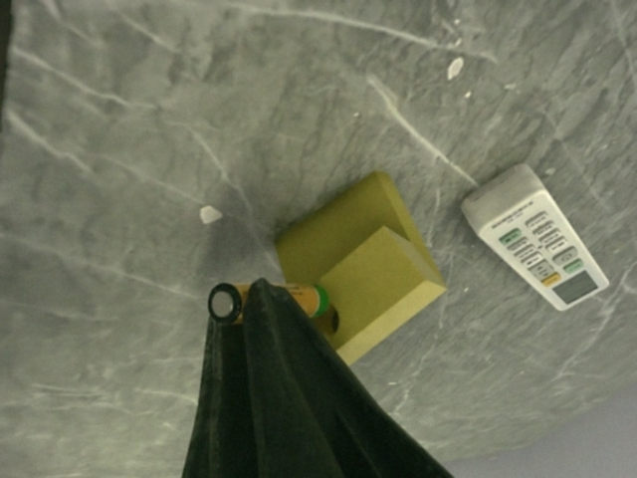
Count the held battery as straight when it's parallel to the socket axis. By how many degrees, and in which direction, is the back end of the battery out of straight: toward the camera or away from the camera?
7°, away from the camera
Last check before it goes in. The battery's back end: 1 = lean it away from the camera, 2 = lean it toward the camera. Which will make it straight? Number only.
2
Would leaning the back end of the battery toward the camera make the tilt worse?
No
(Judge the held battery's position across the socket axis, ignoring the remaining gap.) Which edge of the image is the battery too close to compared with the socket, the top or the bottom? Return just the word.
top
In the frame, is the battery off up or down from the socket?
up
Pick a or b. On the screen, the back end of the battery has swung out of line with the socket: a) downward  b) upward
a
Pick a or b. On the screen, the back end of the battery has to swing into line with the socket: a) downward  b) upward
b
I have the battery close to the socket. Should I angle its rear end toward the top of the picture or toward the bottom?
Top
